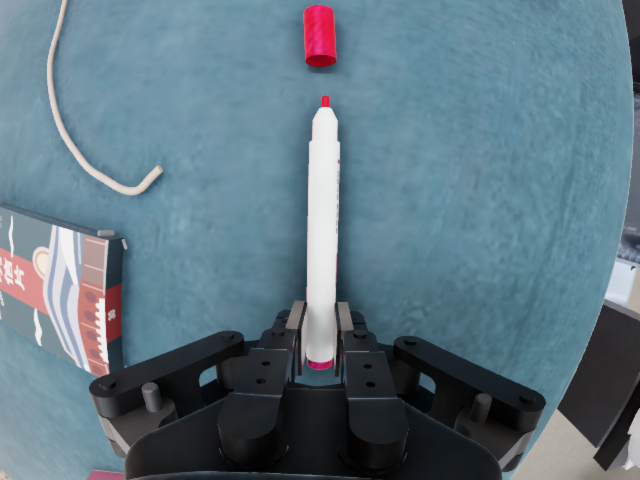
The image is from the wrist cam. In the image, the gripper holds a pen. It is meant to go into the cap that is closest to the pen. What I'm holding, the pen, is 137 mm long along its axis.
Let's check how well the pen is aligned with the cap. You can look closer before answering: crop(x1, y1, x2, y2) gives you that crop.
crop(260, 30, 390, 160)
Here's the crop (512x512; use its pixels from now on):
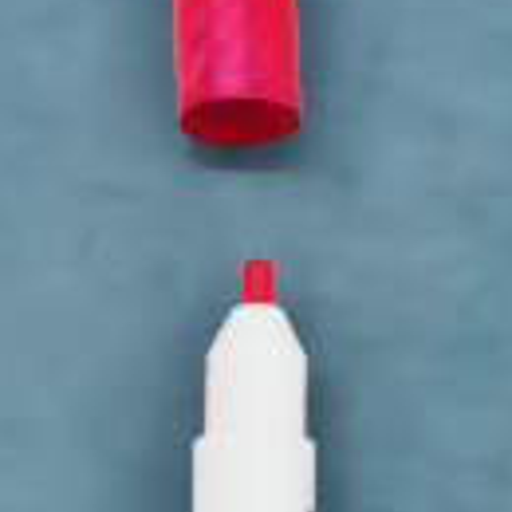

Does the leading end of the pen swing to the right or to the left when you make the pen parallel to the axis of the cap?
Left

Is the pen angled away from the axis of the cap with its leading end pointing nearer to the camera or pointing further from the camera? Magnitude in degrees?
2 degrees further

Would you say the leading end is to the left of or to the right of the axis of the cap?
Right

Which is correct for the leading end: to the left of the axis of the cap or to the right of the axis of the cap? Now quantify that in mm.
2 mm right

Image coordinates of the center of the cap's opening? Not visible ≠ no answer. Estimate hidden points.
(240, 123)

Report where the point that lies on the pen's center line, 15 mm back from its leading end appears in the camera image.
(256, 372)

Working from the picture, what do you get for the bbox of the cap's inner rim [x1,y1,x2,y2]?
[186, 101, 293, 143]

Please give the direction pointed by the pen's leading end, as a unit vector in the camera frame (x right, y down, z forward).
[0.02, -0.99, -0.11]

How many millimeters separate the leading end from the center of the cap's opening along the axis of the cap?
19 mm

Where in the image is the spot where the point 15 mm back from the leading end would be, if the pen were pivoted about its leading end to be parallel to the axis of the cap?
(263, 372)

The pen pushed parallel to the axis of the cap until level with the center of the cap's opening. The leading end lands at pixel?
(252, 122)

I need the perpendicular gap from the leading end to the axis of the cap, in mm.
2
